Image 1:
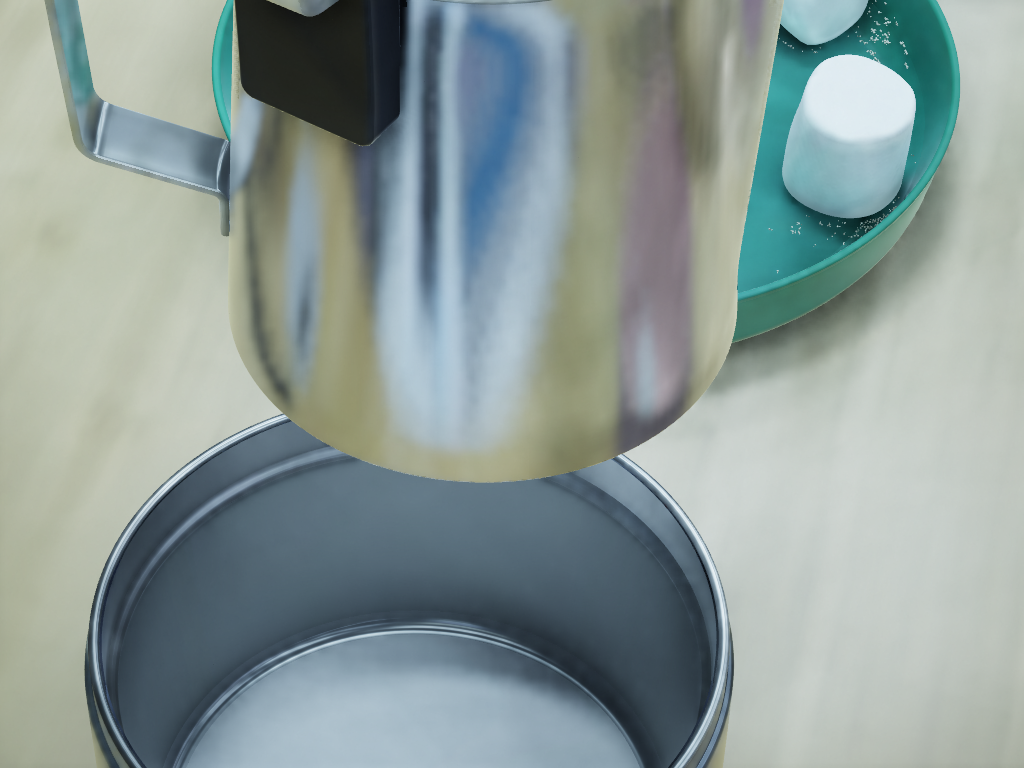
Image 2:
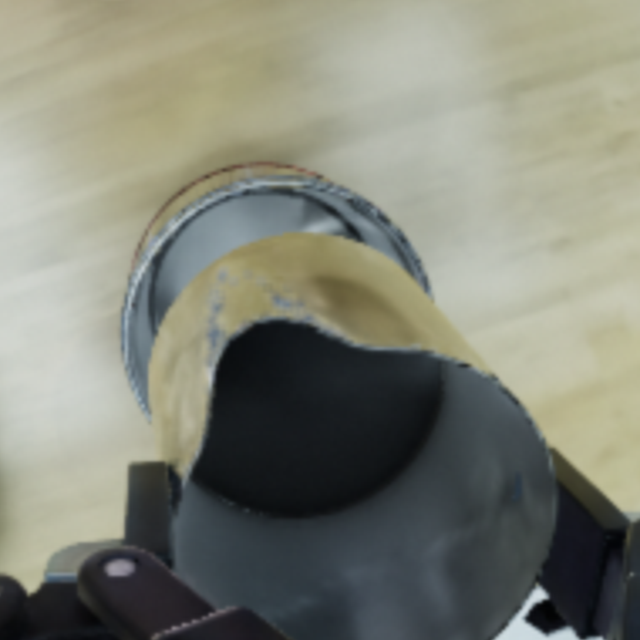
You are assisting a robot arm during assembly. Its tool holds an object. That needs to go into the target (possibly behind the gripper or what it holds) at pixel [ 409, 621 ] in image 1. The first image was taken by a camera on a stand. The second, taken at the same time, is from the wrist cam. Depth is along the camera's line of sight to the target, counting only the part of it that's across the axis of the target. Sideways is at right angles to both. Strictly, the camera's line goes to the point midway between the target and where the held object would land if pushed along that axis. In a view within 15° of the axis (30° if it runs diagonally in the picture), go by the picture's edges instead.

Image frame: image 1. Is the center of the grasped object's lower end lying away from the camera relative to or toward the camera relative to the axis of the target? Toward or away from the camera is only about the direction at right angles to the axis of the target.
toward
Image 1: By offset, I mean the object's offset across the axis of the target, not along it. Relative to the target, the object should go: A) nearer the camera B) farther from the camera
B
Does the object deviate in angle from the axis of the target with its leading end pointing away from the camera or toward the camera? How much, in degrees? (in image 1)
0°
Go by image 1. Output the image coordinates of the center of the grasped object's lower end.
[482, 297]
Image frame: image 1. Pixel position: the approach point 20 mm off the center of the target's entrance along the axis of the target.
[408, 547]
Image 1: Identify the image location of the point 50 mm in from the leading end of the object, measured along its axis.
[485, 48]
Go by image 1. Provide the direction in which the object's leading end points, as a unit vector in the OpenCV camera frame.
[-0.02, 0.70, 0.72]
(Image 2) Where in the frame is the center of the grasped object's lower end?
[301, 384]
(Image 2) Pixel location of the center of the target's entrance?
[283, 341]
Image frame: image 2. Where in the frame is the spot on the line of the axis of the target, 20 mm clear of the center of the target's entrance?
[291, 357]
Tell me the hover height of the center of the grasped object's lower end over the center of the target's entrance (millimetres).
81 mm
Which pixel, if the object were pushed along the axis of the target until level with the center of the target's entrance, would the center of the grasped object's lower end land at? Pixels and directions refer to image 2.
[267, 311]
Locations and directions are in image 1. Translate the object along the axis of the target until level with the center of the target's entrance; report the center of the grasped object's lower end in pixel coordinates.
[478, 625]
